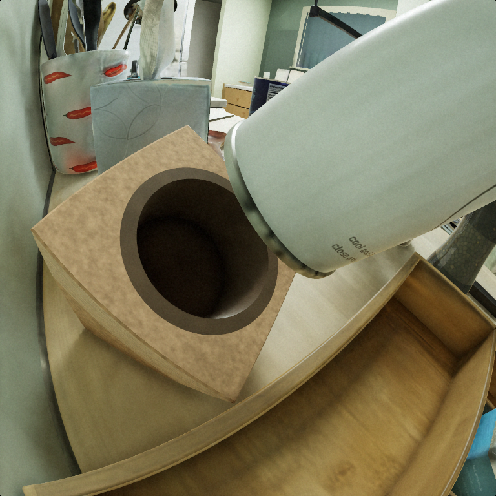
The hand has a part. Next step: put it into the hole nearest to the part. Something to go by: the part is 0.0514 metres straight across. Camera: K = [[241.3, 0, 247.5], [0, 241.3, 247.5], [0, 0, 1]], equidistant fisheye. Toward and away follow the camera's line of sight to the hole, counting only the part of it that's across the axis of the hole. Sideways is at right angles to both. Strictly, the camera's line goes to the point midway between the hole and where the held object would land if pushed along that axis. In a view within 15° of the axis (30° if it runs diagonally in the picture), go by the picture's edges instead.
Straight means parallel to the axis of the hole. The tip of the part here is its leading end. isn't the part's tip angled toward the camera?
yes
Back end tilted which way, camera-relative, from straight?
Away from the camera.
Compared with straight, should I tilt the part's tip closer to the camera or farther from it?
Farther from the camera.
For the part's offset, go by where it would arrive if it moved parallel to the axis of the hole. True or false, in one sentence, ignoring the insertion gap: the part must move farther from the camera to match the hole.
False, it must not move farther from the camera.
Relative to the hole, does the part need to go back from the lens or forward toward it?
Forward toward the lens, 7 mm.
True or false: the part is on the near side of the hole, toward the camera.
False
